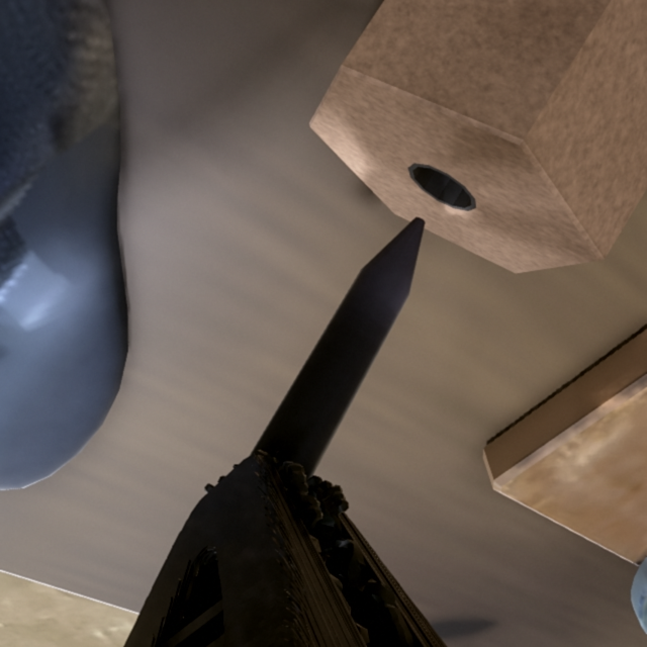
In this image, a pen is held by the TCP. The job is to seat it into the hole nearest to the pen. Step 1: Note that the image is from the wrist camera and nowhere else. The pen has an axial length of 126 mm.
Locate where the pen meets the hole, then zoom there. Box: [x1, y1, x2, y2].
[290, 120, 540, 370]
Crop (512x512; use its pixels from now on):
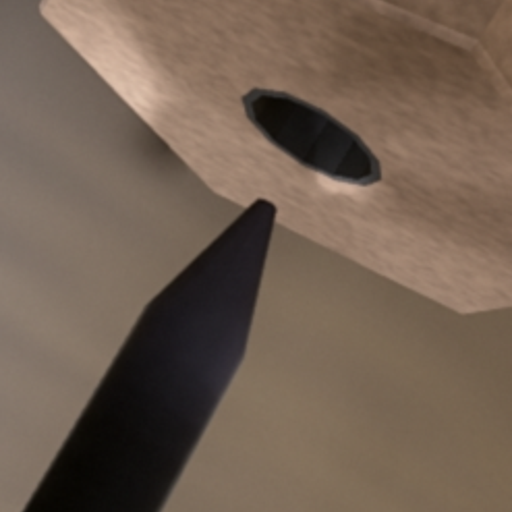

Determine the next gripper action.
Swing the pen's back end 3 degrees left and 8 degrees away from the camera, pivoting on its leading end. Shift the pen 2.5 mm towards the camera. Then guide it straight in.
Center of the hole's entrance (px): (310, 138)
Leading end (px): (266, 205)
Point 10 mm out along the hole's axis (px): (245, 240)
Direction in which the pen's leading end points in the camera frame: [0.49, -0.84, 0.23]
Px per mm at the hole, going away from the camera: 4.5
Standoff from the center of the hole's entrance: 5.8 mm
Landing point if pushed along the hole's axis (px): (303, 146)
